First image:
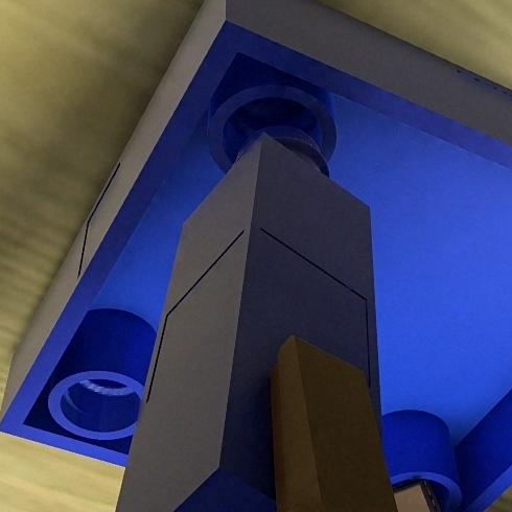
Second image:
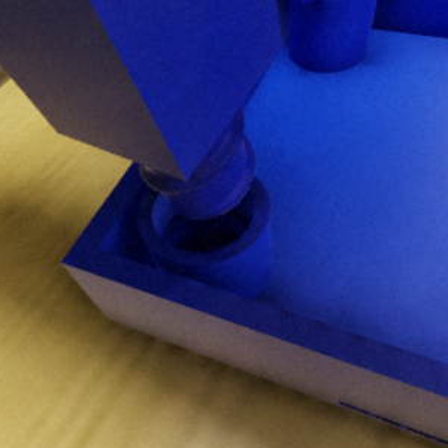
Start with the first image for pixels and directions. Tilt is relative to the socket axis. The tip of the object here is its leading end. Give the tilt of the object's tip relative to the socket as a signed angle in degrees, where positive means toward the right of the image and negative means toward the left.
+3.9°
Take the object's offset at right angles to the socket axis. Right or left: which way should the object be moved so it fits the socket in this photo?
left
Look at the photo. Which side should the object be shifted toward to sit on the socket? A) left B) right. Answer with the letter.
A
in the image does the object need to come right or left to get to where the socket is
left
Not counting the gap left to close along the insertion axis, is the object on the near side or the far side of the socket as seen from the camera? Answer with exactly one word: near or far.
far
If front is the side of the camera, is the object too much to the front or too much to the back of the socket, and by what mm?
Too much to the back, 2.4 mm.
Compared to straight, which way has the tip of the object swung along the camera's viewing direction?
Away from the camera
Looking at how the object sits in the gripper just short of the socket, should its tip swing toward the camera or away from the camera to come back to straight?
Its tip should swing 9.3° toward the camera.
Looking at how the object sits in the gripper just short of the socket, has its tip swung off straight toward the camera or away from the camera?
Its tip has swung 9.3° away from the camera.
